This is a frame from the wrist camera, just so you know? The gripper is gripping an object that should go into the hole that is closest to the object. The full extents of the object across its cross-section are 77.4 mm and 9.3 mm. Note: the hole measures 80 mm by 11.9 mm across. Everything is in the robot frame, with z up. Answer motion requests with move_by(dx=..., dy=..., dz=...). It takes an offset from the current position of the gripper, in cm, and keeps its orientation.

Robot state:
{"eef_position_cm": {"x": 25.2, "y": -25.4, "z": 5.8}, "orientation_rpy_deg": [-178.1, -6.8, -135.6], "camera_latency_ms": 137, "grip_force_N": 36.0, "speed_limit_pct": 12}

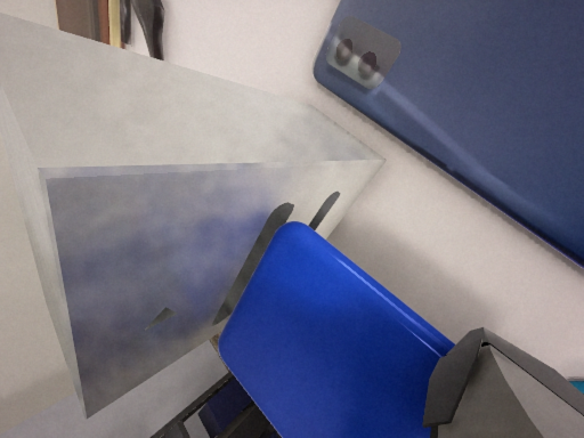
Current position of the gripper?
{"x": 25.2, "y": -25.4, "z": 5.8}
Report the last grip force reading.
36.0 N
